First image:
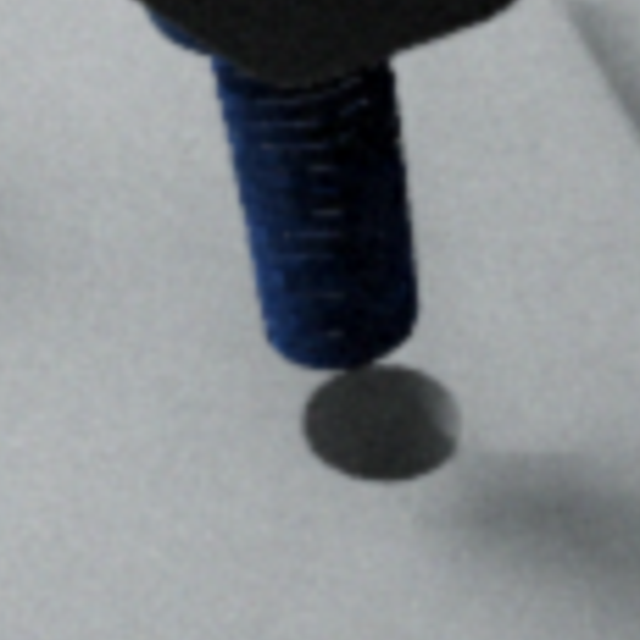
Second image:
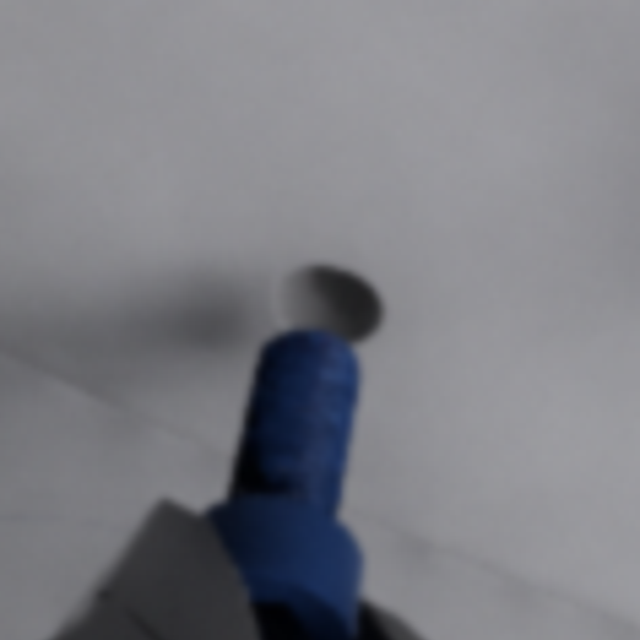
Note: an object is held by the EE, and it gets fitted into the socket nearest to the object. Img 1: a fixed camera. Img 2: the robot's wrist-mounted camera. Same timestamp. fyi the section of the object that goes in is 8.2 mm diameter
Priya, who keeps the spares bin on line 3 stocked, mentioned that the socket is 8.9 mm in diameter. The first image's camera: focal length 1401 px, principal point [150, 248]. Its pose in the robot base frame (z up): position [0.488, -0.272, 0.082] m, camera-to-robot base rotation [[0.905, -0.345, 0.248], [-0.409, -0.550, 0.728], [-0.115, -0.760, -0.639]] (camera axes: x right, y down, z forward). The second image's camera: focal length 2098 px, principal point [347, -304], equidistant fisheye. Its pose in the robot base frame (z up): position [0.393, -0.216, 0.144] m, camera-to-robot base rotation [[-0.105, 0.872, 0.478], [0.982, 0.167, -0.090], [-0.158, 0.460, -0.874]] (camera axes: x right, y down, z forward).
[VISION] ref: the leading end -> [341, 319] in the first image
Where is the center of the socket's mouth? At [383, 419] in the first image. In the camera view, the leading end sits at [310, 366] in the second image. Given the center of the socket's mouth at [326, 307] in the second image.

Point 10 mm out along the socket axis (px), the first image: [381, 292]
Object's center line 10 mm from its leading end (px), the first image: [320, 170]
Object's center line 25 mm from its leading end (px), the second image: [265, 602]
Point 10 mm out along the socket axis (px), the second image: [305, 393]
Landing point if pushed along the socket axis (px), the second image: [329, 286]
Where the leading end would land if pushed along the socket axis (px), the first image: [346, 436]
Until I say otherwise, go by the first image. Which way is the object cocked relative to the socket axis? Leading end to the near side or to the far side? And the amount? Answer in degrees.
0°
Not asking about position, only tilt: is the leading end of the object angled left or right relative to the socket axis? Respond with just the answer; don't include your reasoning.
Right
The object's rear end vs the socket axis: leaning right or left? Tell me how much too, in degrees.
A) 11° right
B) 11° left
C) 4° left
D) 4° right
C
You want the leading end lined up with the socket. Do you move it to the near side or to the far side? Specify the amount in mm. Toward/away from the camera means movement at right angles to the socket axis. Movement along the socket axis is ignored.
Far side, 1 mm
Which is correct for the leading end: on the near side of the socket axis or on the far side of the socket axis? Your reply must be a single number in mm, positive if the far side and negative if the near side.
-1
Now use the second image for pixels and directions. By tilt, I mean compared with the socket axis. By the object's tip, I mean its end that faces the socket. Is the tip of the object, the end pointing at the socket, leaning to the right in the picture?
No
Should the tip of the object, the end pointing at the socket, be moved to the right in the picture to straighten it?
Yes
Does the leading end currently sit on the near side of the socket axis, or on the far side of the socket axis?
Near side
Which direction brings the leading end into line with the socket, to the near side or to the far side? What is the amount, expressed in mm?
Far side, 2 mm
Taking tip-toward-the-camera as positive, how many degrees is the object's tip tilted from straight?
-4 degrees
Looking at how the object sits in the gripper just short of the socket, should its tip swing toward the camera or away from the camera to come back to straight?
Its tip should swing 4° toward the camera.
